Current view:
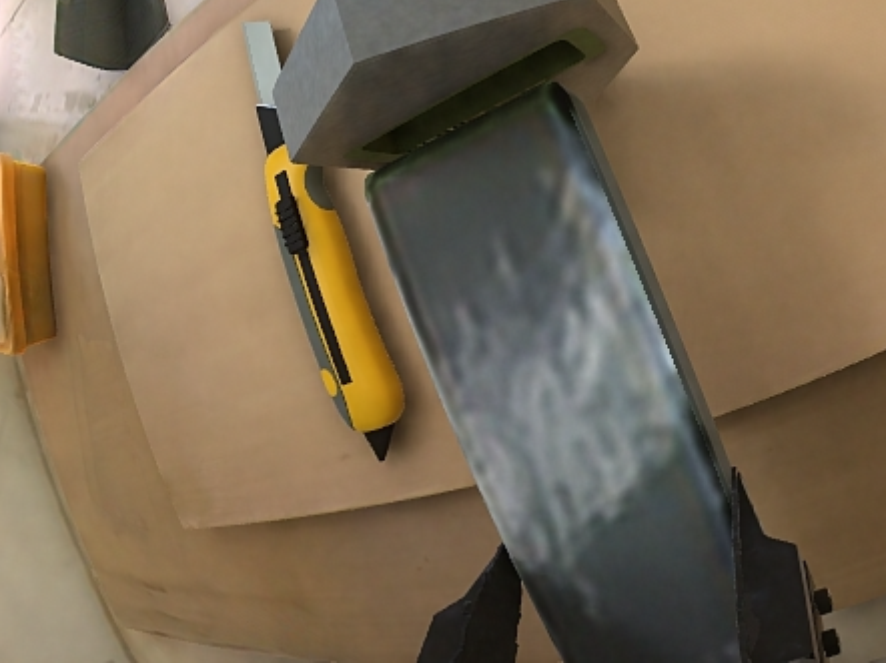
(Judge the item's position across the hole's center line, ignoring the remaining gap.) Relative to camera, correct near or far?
Near

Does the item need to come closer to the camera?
Yes.

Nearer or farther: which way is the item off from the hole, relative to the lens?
Farther

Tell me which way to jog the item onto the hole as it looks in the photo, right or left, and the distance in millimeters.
Right, 4 millimeters

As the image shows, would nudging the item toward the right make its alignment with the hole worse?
No

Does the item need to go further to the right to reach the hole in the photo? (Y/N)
Y
